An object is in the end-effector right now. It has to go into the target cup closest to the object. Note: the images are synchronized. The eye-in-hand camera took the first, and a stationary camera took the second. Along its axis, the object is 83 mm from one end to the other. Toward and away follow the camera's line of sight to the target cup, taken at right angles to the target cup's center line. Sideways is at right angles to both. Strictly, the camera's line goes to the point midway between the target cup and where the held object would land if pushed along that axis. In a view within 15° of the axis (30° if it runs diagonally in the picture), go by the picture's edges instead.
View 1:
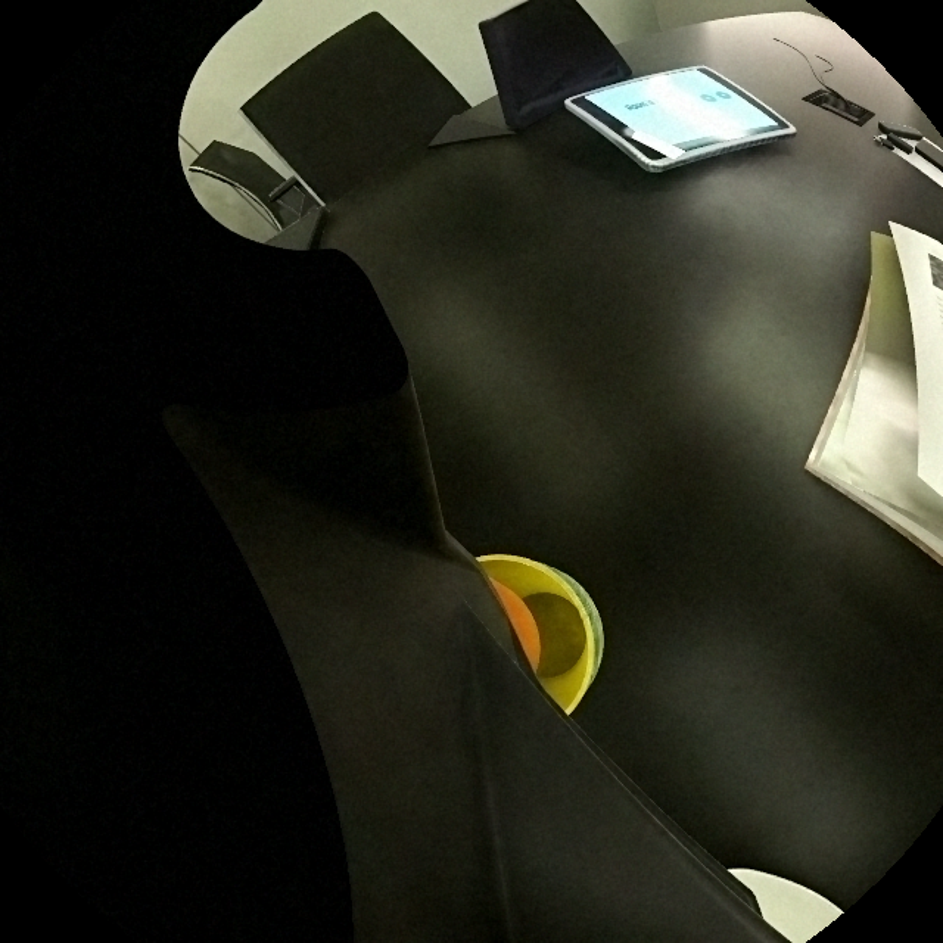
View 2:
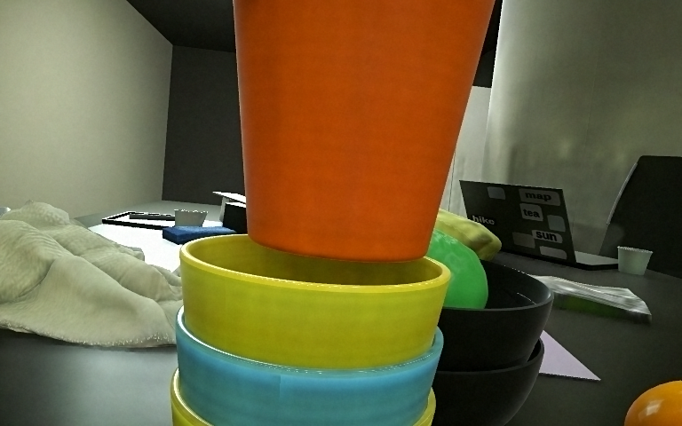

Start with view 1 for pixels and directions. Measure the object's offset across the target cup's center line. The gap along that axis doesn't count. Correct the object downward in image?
Yes

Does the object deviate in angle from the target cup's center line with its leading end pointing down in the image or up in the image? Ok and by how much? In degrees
0°

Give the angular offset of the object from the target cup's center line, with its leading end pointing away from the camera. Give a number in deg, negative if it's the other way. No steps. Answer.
-1

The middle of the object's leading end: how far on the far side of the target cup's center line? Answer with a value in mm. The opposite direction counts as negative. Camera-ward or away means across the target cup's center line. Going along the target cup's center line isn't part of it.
7.0

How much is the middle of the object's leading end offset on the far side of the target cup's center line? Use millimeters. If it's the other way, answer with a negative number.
7.0
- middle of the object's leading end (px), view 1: (473, 645)
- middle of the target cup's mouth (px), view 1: (494, 651)
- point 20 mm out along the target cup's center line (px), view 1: (473, 656)
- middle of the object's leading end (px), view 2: (337, 246)
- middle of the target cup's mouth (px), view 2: (317, 254)
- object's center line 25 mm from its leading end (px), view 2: (345, 166)
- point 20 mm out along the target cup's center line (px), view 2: (324, 188)
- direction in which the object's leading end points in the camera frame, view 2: [-0.10, 0.99, 0.07]
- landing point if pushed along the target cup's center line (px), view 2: (336, 253)
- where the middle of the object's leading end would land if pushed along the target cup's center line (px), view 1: (475, 645)

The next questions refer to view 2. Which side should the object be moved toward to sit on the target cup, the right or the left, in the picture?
left

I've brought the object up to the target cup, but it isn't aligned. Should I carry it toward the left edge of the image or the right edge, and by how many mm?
The left edge, 5.8 mm
